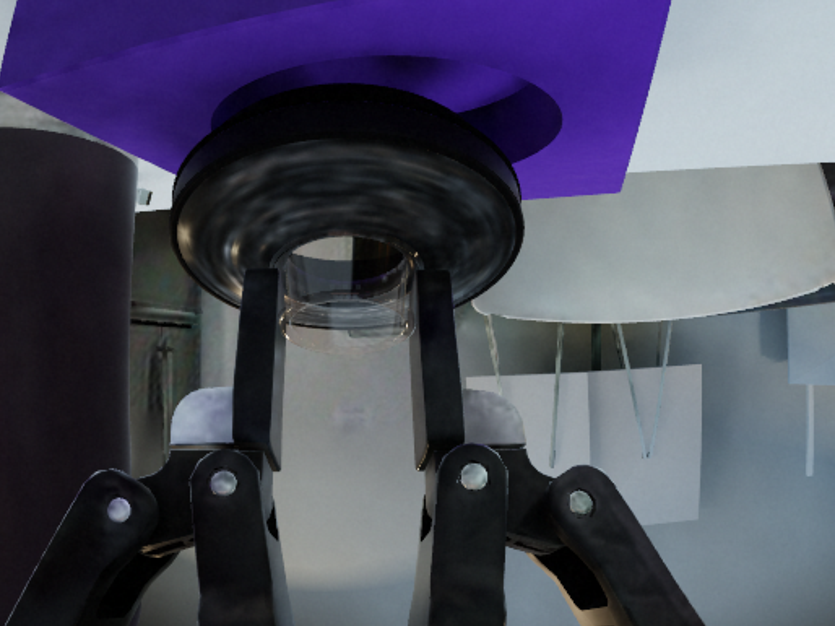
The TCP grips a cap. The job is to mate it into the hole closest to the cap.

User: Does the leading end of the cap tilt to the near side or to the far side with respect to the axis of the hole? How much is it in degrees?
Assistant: Far side, 22.7°

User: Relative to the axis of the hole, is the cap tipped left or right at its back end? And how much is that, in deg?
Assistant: Right, 0.6°

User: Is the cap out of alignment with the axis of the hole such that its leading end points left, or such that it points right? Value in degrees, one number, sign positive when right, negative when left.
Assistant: -0.6
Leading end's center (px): [346, 196]
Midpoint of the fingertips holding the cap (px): [345, 287]
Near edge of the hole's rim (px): [393, 55]
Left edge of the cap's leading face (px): [198, 199]
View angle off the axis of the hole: 69.8°
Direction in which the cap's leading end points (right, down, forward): [-0.06, -0.83, 0.56]
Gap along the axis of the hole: 14.6 mm
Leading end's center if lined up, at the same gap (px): [387, 196]
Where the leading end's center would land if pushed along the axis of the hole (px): [346, 135]
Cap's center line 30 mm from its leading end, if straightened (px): [347, 328]
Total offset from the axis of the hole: 9.4 mm
